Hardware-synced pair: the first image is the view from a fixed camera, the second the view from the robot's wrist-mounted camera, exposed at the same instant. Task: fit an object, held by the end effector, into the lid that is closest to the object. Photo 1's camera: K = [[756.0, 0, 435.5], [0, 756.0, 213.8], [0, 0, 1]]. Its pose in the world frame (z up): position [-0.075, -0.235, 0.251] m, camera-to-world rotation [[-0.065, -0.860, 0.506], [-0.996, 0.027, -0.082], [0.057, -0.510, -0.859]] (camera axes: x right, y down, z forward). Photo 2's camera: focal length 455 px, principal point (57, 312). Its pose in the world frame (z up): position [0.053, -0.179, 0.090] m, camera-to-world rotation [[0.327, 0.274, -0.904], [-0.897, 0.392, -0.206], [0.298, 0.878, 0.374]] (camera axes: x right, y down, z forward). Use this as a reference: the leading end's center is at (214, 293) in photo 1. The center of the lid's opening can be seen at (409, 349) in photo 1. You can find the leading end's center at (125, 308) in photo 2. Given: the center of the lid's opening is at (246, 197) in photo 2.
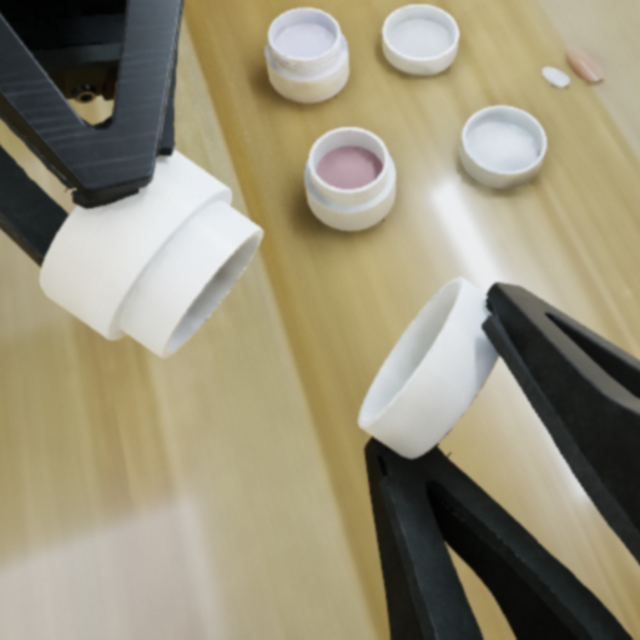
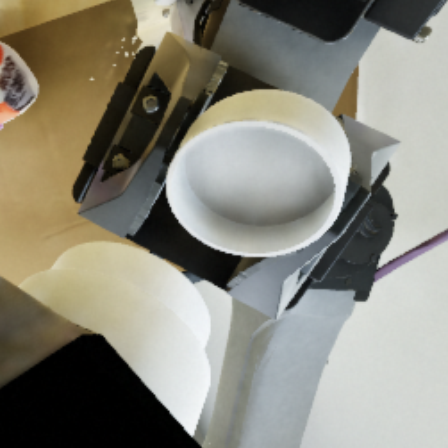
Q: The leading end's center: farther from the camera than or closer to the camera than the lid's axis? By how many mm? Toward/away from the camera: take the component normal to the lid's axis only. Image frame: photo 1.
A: 2.4 mm farther
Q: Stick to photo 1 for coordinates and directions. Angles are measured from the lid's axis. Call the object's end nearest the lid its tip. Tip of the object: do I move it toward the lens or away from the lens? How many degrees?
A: Away from the lens, 5°
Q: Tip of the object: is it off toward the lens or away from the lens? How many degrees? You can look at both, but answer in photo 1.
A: Toward the lens, 5°
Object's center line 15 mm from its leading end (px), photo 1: (147, 245)
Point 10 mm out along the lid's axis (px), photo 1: (366, 318)
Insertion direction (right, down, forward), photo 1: [0.80, 0.59, 0.11]
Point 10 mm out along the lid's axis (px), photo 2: (233, 230)
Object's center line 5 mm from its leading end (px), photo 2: (114, 329)
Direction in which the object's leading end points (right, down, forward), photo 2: [0.45, -0.70, 0.55]
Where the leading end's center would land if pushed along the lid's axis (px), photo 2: (187, 182)
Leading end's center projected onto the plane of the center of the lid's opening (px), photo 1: (372, 401)
